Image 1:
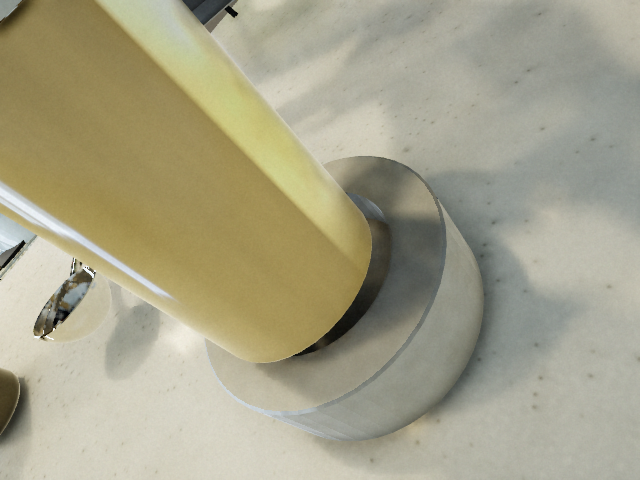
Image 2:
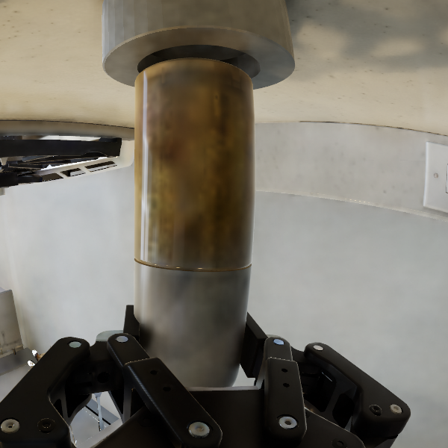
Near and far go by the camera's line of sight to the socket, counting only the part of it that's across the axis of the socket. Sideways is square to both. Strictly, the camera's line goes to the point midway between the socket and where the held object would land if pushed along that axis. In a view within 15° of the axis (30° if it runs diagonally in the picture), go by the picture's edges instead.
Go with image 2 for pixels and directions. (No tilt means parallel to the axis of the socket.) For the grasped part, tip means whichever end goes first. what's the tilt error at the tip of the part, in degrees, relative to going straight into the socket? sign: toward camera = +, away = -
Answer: -5°
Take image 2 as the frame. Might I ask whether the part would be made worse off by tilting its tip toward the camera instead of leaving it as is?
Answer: No
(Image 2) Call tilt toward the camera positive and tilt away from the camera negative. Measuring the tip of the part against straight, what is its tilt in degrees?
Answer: -5°
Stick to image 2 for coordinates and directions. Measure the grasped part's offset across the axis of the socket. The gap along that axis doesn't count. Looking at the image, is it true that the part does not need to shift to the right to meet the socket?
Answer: No
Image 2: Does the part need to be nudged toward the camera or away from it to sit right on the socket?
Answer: Toward it
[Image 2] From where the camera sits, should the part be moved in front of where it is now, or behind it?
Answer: in front
